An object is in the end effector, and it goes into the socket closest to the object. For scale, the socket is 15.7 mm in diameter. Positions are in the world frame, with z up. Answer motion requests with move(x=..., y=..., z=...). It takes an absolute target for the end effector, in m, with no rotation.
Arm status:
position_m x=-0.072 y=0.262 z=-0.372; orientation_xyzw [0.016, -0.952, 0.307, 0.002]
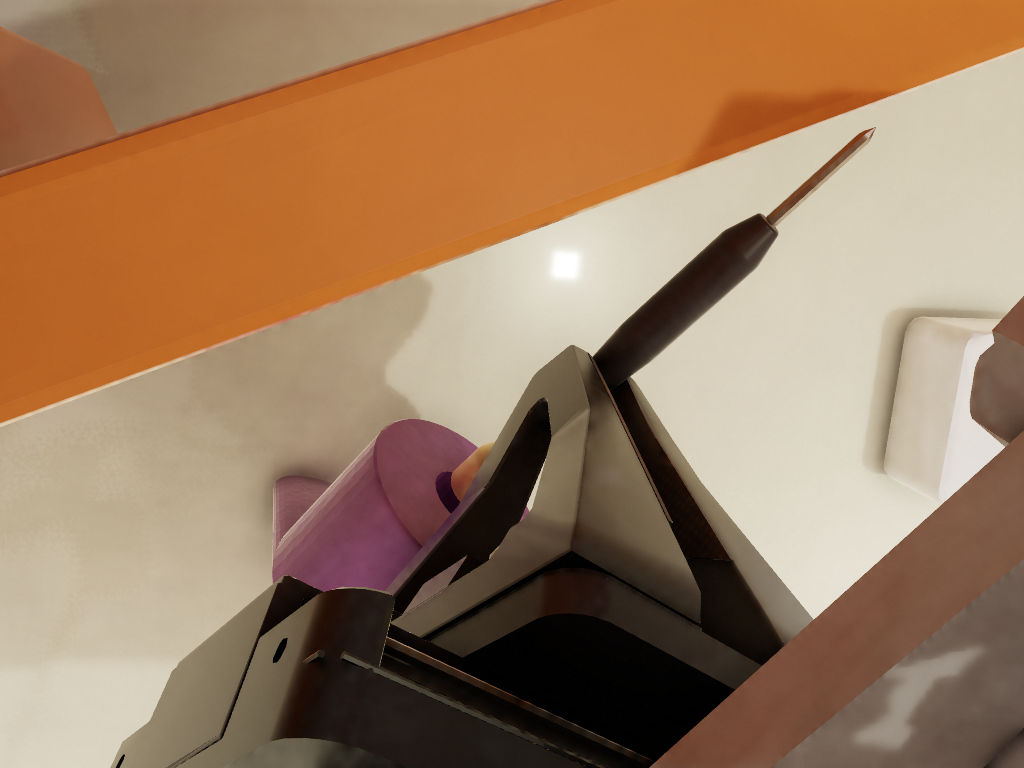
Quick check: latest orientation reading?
[0.016, -0.952, 0.307, 0.002]
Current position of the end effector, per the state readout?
x=-0.072 y=0.262 z=-0.372
